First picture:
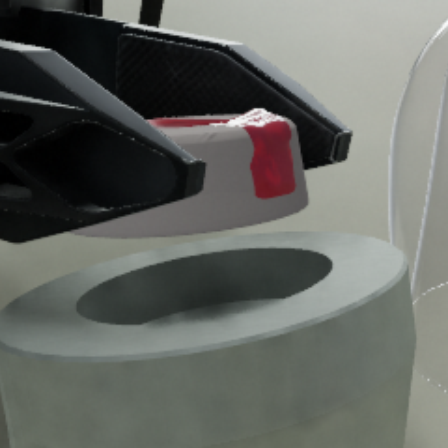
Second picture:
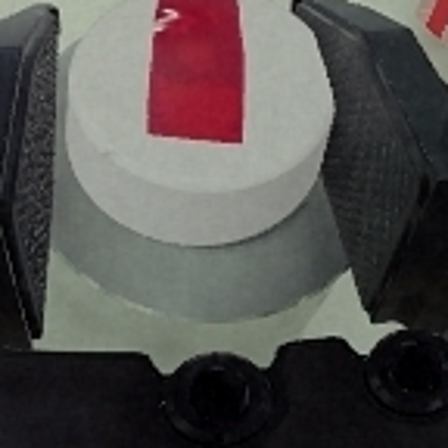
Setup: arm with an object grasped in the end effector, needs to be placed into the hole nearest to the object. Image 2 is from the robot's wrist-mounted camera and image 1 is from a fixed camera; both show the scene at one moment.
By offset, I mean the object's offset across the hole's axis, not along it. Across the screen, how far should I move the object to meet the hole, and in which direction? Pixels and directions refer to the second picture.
2.1 mm to the right
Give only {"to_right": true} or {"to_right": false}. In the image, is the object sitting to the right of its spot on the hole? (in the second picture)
{"to_right": false}
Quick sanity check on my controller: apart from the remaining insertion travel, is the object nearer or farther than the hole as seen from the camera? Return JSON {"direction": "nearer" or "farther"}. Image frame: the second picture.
{"direction": "nearer"}
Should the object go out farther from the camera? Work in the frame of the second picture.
Yes
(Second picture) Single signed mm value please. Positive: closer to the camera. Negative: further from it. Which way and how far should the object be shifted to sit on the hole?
-5.7
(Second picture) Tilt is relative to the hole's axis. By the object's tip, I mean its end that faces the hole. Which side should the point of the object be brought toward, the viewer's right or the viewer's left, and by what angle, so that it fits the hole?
The viewer's left, 3°
